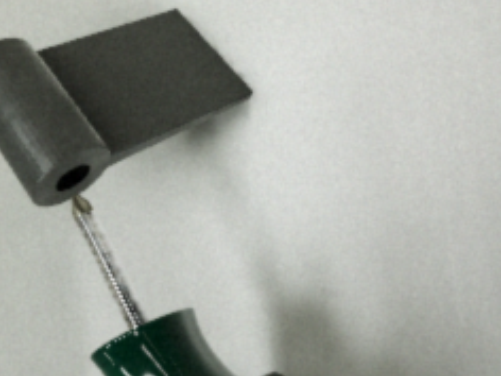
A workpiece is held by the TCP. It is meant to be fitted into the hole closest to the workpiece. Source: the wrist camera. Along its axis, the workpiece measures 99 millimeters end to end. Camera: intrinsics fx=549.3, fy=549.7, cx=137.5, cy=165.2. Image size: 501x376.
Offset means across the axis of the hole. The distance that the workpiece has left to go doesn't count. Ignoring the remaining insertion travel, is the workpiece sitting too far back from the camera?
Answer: Yes.

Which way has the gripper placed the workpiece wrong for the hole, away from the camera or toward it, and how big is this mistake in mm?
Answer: Away from the camera, 6.0 mm.

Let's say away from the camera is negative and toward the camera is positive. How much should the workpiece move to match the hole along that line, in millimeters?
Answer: +6.0 mm

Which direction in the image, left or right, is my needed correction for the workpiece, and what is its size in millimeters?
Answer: Right, 2.3 mm

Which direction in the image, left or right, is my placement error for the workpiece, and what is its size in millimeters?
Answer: Left, 2.3 mm

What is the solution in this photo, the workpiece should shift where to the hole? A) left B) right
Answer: B

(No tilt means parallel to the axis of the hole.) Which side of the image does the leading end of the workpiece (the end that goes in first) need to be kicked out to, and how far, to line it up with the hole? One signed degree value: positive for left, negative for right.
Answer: 8°

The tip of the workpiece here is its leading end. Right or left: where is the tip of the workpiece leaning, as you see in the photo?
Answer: right

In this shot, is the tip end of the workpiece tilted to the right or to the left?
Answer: It's tilted to the right.
